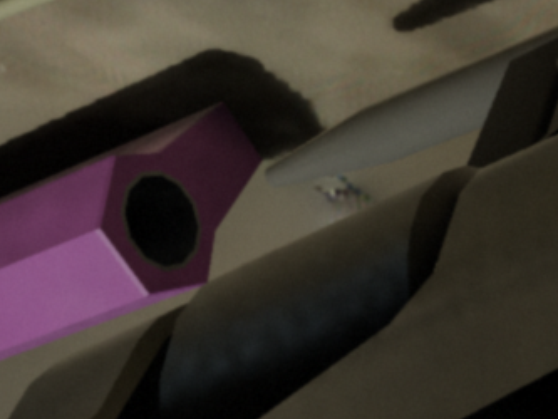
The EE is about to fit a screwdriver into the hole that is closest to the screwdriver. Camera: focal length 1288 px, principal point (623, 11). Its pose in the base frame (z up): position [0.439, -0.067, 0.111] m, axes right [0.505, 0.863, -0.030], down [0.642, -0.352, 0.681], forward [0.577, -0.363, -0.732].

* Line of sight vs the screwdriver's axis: 44°
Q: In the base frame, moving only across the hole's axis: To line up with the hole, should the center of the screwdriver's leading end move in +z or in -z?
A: -z
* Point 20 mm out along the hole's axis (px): (303, 163)
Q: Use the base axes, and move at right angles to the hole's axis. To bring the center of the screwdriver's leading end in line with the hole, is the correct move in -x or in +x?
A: +x
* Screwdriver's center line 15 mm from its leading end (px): (378, 134)
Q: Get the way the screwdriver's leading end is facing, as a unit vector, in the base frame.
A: [0.09, -0.99, -0.11]
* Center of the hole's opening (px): (162, 220)
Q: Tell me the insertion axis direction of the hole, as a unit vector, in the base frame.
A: [0.00, -1.00, 0.00]
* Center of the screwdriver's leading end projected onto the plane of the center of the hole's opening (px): (143, 228)
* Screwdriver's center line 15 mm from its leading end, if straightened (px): (391, 129)
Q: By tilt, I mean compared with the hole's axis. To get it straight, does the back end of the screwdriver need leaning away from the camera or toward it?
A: Away from the camera
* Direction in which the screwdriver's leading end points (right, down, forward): [-0.80, 0.33, 0.49]
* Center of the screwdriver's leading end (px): (274, 176)
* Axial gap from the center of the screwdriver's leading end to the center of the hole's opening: 18.3 mm
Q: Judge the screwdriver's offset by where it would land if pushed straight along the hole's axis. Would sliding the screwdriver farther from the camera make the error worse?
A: No
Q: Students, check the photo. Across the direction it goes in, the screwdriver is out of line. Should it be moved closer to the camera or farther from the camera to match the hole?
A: Farther
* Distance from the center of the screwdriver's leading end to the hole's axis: 3.0 mm
